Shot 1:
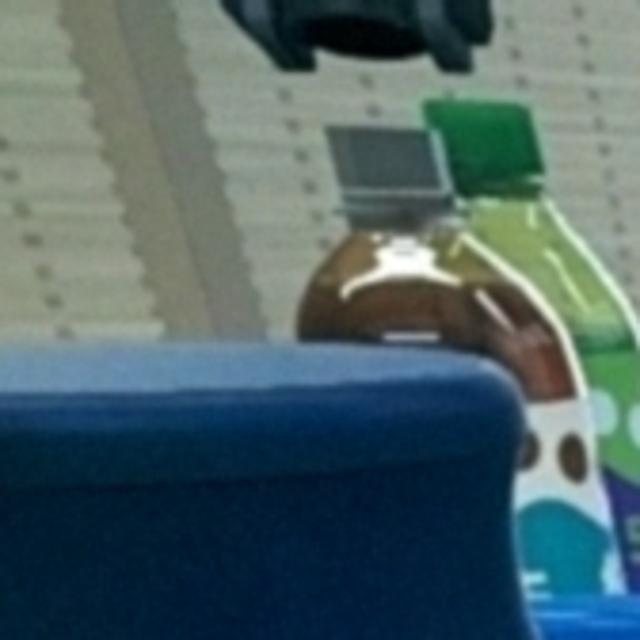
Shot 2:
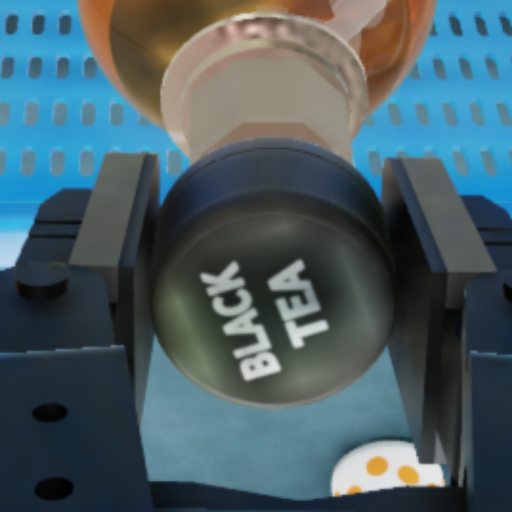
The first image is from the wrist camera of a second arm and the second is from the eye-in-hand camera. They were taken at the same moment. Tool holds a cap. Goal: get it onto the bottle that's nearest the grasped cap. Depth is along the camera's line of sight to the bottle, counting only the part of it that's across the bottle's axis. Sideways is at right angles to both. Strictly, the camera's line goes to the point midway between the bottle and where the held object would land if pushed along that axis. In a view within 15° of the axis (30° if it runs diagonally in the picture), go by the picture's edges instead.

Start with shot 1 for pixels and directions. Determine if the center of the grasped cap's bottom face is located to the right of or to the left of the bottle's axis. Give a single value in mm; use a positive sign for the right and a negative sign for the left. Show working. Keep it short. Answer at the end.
Leading end at (362, 38), bottle at (382, 128)
Gap along the axis ≈ 18.8 mm
Pushed straight on, it lands at (385, 129)
Its miss has a component of 3.0 px to the right
Scale that way ≈ 4.7 px/mm
Offset = 3.0 / 4.7 = 0.6 mm
Answer: 0.6

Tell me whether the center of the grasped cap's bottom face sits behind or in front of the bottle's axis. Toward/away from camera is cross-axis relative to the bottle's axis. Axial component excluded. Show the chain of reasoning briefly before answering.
Shot 1: leading end at (362, 38), bottle at (382, 128)
Shot 2: leading end at (271, 242), bottle at (269, 178)
Let g be the gap along the axis, d the offset away from shot 1's camera, and s the offset to the right in shot 1
s ≈ 0.6 mm
In shot 1 it looks 18.6 mm out along the axis: 1.0 g - 0.02 d = 18.6
In shot 2 it looks 8.3 mm out along the axis: 0.66 g - 0.74 d - 0.13 s = 8.3
Solving: g = 18.7 mm, d = 5.4 mm
Answer: behind

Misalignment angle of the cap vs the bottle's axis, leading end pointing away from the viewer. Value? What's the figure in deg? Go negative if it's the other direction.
-15

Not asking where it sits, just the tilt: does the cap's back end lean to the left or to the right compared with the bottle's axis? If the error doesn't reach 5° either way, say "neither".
neither
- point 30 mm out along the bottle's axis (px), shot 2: (280, 338)
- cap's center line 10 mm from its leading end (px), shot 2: (272, 283)
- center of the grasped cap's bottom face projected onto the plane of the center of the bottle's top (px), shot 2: (265, 148)
